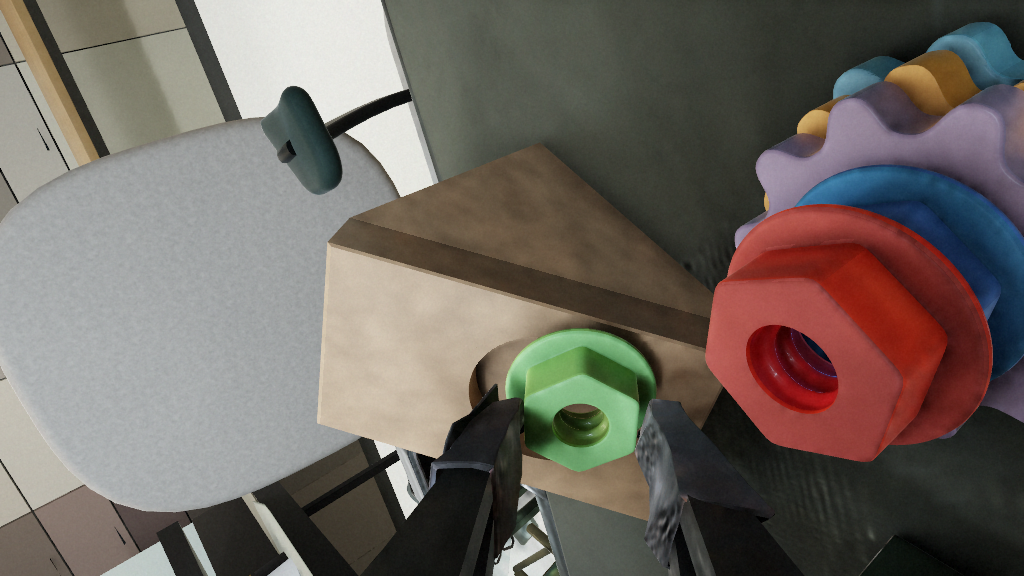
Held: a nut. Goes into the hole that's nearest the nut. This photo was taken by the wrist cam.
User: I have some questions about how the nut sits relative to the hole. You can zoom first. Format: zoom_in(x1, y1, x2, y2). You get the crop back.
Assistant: zoom_in(450, 150, 820, 520)
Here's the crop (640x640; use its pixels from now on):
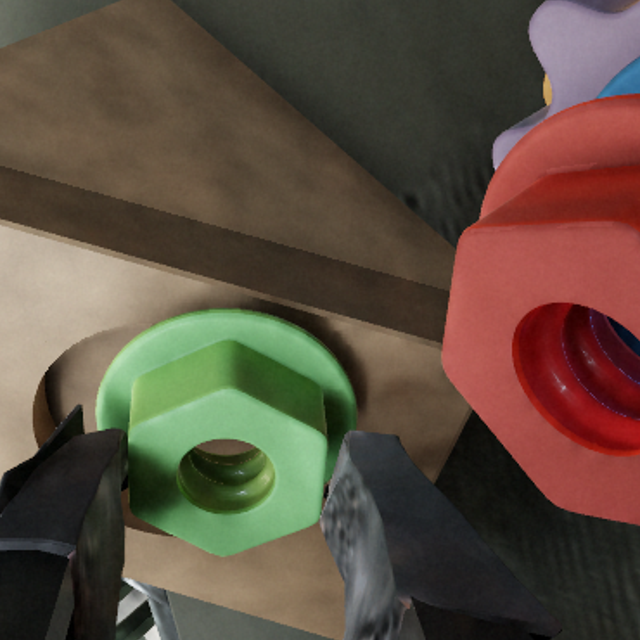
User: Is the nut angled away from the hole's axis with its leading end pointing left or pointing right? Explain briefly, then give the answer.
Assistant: Leading end at (225, 412)
10 mm back along its center line: (225, 461)
If it were straight, that would be at (217, 463)
The difference has a component of 8.0 px right
At about 7.95 px/mm, that's 8.0 / 7.95 = 1.0 mm
Its rear end leans asin(1.0 / 10) = 6° that way, so its leading end points left
Final answer: left
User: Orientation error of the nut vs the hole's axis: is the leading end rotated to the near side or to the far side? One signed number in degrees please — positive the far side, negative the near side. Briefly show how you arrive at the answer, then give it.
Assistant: If it were straight, the nut would be seen about 40° from end-on
It's seen about 38° from end-on
Its rear end leans 40 - 38 = 2° to the near side, so its leading end points to the far side
Final answer: 2
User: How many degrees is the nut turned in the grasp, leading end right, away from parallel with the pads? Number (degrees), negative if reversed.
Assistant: 1
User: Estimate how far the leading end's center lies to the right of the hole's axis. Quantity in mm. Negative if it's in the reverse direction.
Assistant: 7.3
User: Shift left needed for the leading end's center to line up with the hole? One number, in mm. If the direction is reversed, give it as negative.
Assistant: 7.3
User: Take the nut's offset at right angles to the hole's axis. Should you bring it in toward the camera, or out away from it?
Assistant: Out away from it
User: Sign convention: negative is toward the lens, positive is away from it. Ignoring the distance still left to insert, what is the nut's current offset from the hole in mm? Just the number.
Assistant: -11.0
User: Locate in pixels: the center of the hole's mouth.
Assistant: (166, 436)
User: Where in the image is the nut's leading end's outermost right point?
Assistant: (353, 429)
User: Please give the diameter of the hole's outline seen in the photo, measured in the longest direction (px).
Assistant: 278 px
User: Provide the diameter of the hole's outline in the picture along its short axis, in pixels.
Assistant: 208 px
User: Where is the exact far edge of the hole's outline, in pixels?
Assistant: (150, 533)
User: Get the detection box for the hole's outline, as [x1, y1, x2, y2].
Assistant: [32, 324, 306, 537]
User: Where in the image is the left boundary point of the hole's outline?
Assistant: (32, 409)
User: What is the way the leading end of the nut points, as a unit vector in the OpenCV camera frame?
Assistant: [0.08, -0.49, 0.87]
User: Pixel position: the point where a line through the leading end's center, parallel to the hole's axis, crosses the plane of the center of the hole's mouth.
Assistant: (228, 388)
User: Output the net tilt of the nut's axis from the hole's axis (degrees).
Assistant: 6 deg
